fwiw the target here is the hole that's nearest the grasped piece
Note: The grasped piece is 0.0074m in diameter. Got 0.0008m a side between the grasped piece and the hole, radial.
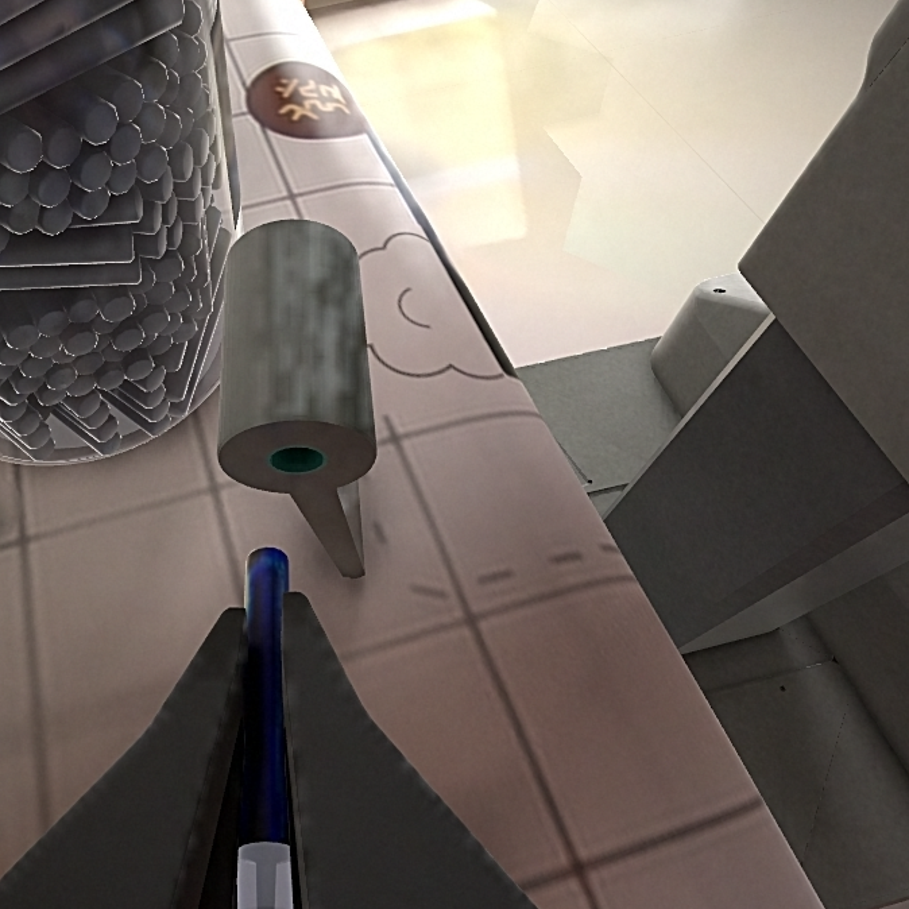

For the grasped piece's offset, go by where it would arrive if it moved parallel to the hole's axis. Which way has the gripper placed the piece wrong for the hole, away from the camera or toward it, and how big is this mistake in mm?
Away from the camera, 14 mm.
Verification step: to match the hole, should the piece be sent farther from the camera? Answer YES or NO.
NO
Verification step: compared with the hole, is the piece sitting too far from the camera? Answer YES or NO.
YES
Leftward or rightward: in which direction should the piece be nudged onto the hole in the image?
Rightward
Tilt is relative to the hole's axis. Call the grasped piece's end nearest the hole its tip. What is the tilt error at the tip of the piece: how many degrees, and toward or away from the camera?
14° away from the camera
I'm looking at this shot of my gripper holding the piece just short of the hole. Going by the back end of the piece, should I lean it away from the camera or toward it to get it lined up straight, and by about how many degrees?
Away from the camera, 14°
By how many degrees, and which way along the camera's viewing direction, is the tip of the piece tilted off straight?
14° away from the camera
